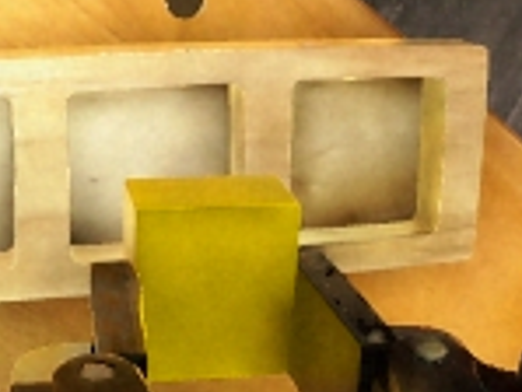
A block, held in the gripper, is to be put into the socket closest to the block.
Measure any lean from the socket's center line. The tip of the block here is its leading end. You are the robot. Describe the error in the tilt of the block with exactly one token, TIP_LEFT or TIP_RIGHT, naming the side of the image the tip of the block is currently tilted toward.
TIP_RIGHT
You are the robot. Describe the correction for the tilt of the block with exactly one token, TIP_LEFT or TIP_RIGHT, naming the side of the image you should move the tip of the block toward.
TIP_LEFT
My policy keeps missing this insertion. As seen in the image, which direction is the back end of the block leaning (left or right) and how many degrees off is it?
Left, 4 degrees
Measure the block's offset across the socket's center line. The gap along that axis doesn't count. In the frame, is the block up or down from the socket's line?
It's down from the line in the frame.
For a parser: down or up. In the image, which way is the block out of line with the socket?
down
